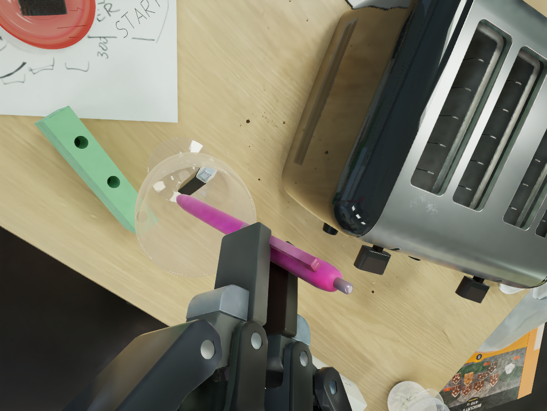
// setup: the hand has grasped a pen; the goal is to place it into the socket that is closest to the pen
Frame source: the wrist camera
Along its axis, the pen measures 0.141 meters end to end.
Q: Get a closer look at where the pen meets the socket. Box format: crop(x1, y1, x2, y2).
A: crop(60, 90, 250, 280)
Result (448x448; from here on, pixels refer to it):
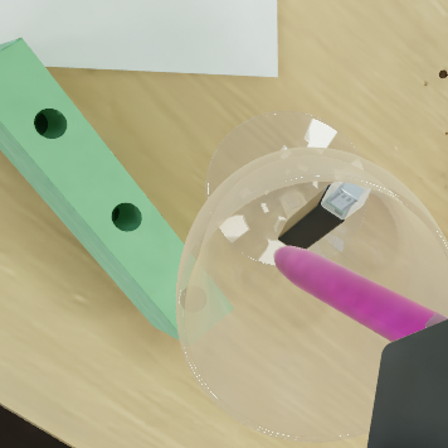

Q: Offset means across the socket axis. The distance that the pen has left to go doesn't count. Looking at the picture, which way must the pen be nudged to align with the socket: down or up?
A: Down

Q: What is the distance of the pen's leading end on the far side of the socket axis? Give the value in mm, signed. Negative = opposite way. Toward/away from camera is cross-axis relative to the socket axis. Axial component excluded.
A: -6.0

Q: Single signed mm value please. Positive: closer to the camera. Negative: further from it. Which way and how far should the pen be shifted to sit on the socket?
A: -6.0

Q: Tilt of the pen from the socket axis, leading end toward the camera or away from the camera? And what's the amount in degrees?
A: 2° away
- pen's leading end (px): (278, 254)
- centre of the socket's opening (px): (126, 217)
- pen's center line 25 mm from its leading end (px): (318, 275)
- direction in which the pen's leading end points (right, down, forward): [-0.59, -0.22, 0.77]
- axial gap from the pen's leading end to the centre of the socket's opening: 144.5 mm
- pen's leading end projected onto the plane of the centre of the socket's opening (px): (112, 210)
